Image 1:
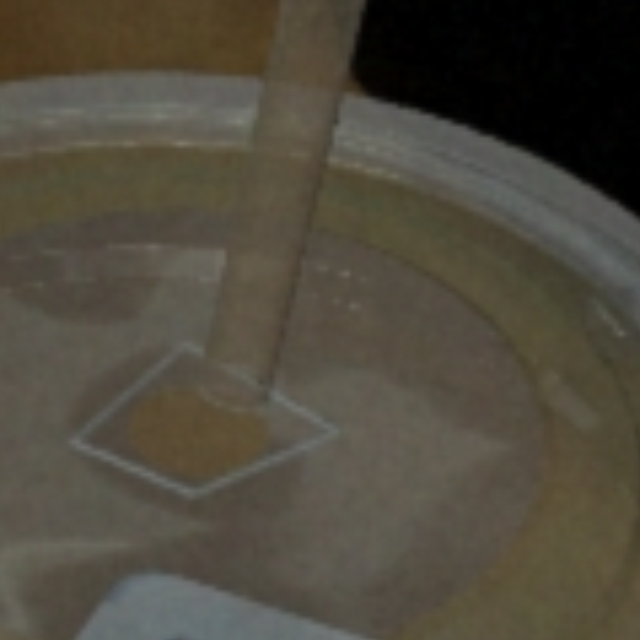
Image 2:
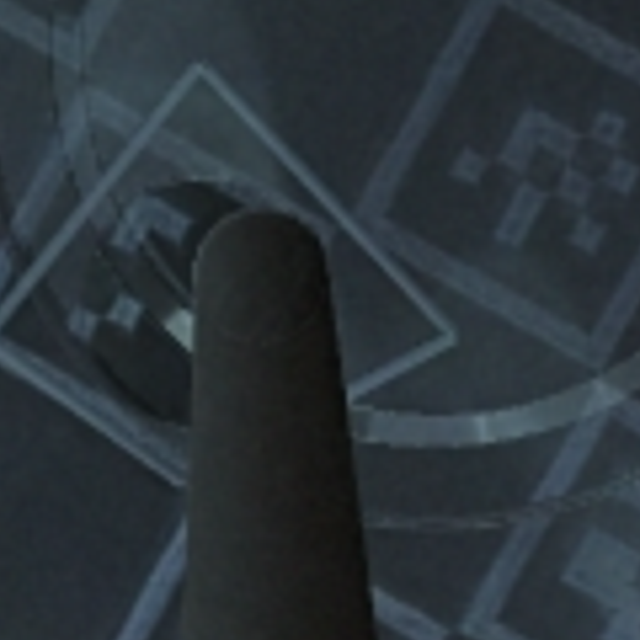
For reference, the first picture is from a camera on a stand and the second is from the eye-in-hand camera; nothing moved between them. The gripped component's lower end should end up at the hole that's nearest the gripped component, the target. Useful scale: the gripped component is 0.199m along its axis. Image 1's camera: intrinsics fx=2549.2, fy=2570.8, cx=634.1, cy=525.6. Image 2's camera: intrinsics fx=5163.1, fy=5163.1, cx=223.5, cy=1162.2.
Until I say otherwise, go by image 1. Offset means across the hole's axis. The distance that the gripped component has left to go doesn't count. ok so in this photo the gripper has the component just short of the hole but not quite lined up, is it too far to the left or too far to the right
too far to the right
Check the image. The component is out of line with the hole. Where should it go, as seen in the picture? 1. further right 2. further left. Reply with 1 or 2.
2
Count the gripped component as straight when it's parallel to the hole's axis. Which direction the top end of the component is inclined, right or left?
It is inclined to the right.
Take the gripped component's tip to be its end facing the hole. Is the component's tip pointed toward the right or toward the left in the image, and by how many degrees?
Toward the left, 9°
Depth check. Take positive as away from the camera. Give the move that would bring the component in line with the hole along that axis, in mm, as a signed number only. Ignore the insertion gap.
-0.9
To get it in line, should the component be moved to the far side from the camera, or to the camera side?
To the camera side, 0.9 mm.
